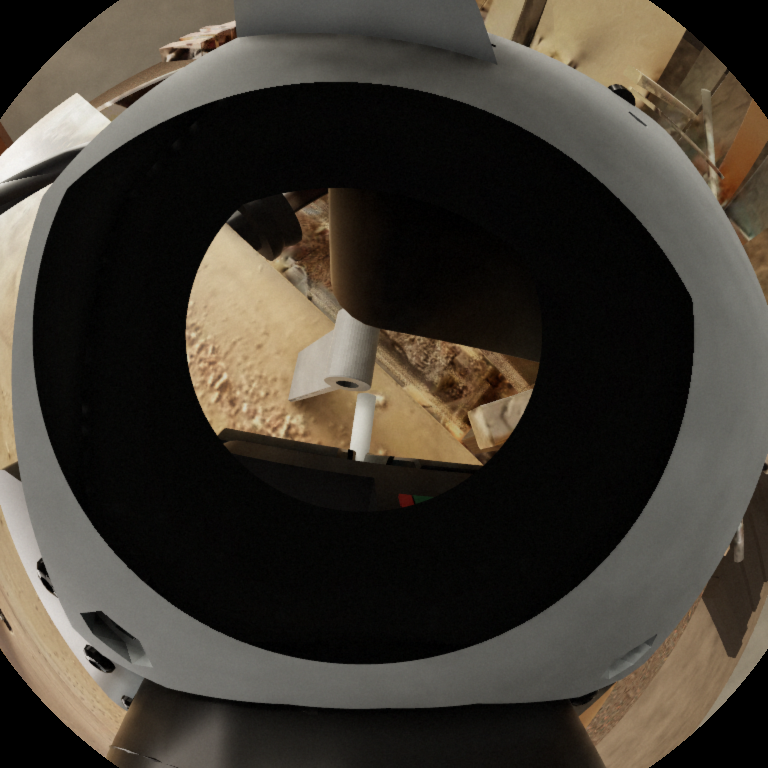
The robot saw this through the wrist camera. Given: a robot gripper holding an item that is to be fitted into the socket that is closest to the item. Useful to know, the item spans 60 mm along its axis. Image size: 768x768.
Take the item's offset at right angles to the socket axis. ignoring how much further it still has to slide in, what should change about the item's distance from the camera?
make it closer

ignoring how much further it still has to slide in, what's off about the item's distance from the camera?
it's too far

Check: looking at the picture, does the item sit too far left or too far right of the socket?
Too far right

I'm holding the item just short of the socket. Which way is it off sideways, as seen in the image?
Right.
